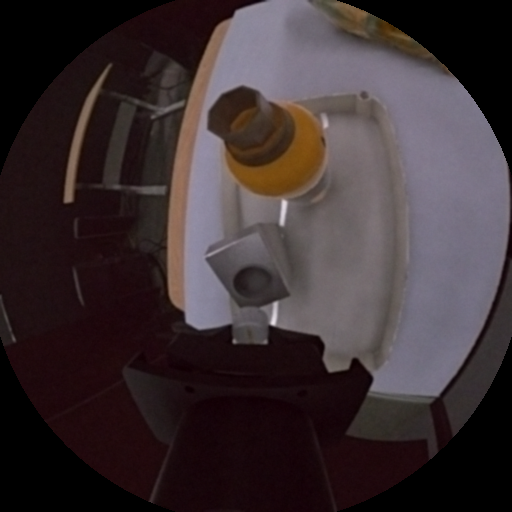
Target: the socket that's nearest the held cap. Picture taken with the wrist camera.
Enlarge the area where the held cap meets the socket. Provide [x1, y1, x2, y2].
[180, 230, 310, 360]
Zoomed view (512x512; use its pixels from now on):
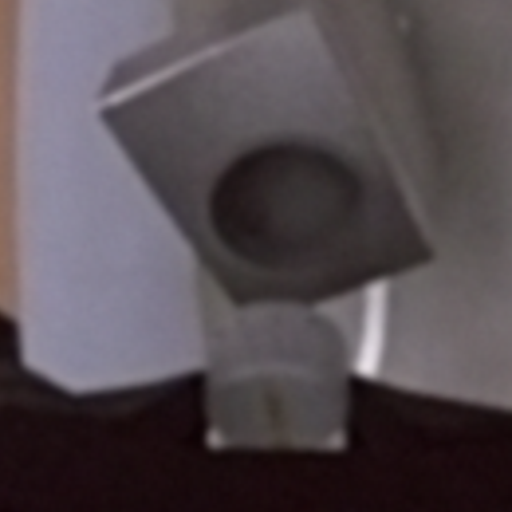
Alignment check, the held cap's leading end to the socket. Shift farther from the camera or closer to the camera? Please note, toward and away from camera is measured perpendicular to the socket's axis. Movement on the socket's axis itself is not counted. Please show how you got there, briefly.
Leading end at [278, 349], socket at [288, 211]
Gap along the axis ≈ 22.4 mm
Pushed straight in, it lands at [278, 284]
Its miss has a component of 73.4 px farther from the camera
Scale that way ≈ 3.22 px/mm
Offset = 73.4 / 3.22 = 22.8 mm
Answer: Closer
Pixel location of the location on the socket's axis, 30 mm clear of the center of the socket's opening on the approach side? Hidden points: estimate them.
[289, 300]
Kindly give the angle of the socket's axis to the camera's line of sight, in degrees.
36
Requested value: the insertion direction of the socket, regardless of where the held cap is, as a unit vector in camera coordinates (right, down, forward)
[-0.02, -0.46, 0.89]
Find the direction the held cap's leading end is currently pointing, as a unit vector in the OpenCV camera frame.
[0.00, -0.46, 0.89]
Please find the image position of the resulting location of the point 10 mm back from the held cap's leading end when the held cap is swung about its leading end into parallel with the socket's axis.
[278, 383]
